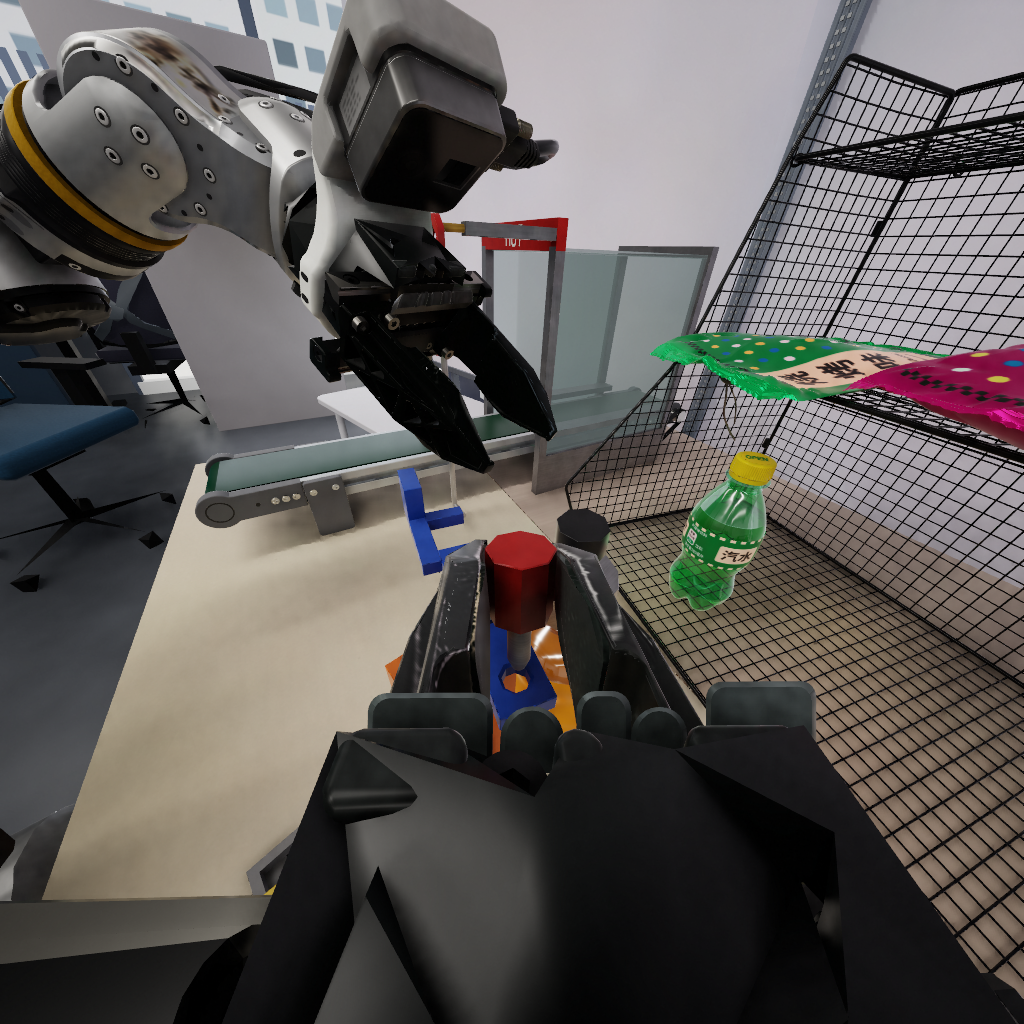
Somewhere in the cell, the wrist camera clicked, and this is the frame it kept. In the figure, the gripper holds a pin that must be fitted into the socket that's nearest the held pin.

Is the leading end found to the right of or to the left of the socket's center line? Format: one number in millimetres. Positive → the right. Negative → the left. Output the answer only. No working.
0
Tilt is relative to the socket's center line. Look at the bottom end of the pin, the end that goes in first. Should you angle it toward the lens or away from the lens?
away
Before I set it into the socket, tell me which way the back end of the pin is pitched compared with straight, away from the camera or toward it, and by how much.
Away from the camera by 9°
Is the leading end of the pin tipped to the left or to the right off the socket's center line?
right
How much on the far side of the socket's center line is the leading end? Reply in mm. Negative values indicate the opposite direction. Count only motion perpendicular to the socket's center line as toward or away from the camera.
2
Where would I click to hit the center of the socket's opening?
(516, 676)
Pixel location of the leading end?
(518, 665)
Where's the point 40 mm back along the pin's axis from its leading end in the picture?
(520, 554)
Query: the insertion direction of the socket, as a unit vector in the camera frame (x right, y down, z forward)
[-0.03, 0.81, 0.58]
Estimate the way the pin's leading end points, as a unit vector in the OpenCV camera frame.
[-0.01, 0.90, 0.44]
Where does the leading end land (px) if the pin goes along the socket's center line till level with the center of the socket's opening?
(518, 670)
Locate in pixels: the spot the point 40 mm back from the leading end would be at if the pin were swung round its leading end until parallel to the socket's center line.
(525, 571)
